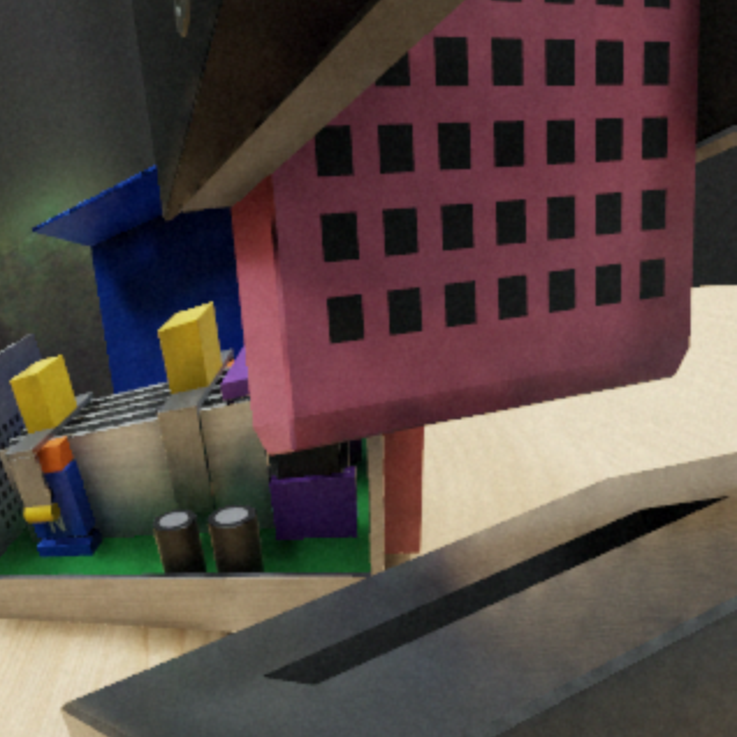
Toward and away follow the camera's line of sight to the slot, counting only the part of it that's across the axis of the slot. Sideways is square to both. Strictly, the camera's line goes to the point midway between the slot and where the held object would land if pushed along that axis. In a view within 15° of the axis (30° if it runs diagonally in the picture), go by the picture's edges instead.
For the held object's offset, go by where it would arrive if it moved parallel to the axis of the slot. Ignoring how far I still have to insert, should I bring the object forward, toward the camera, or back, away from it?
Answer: I should bring it forward.
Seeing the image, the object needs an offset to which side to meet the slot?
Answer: The left
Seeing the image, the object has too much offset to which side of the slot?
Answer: The right
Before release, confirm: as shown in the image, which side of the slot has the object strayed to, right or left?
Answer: Right
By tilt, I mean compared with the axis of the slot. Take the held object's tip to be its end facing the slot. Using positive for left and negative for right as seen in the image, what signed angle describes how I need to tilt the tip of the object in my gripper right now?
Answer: -14°
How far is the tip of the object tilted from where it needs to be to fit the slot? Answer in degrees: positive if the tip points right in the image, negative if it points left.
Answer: -14°
